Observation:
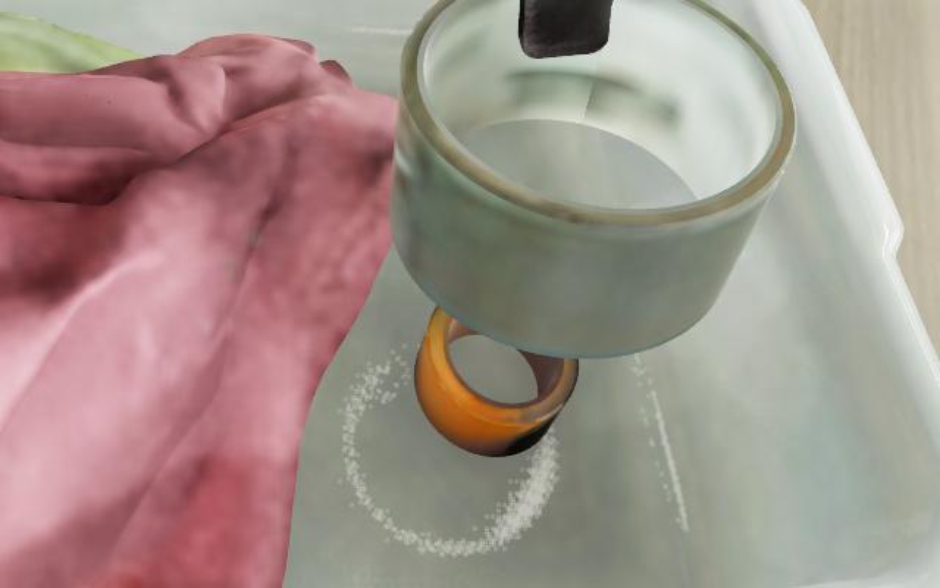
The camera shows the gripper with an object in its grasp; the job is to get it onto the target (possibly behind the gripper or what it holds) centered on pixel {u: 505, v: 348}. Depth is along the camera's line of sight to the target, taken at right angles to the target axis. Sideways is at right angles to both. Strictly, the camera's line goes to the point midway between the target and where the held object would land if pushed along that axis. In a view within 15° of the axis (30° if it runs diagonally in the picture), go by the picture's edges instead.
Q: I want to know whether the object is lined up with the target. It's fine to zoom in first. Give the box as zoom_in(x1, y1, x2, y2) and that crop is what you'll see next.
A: zoom_in(400, 0, 940, 540)
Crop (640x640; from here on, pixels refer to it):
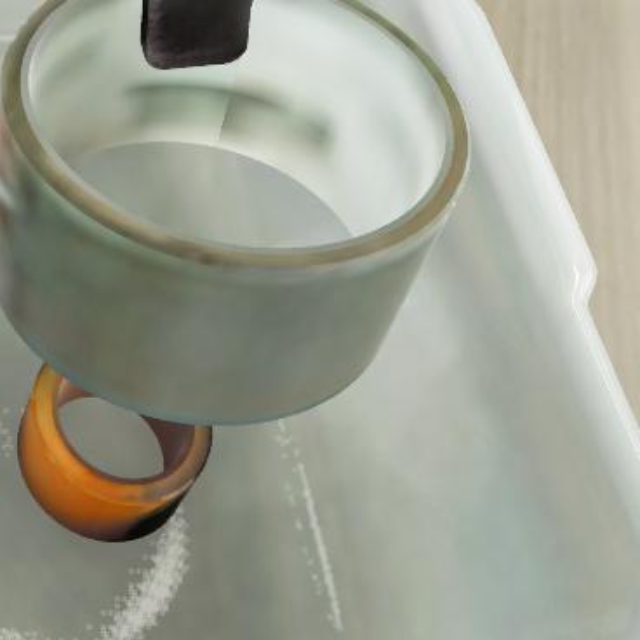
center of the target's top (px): [125, 412]
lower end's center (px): [192, 262]
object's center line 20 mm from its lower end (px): [210, 195]
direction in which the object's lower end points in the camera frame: [-0.11, 0.61, 0.79]
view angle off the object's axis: 43°
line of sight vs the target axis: 32°
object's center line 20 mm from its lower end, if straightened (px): [220, 203]
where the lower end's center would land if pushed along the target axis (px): [138, 372]
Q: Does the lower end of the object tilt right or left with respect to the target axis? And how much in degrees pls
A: 7° right
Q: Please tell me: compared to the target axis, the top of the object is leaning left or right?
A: left
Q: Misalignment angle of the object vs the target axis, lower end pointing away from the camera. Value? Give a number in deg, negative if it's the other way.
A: -3
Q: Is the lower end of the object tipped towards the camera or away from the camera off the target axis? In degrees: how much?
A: 3° towards
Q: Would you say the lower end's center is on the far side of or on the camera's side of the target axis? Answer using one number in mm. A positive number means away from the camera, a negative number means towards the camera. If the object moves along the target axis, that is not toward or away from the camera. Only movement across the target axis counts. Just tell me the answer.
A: 12.1
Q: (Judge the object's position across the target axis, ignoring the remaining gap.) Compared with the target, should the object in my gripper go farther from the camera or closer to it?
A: It should go closer to the camera.
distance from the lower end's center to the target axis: 12.2 mm
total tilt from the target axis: 8°
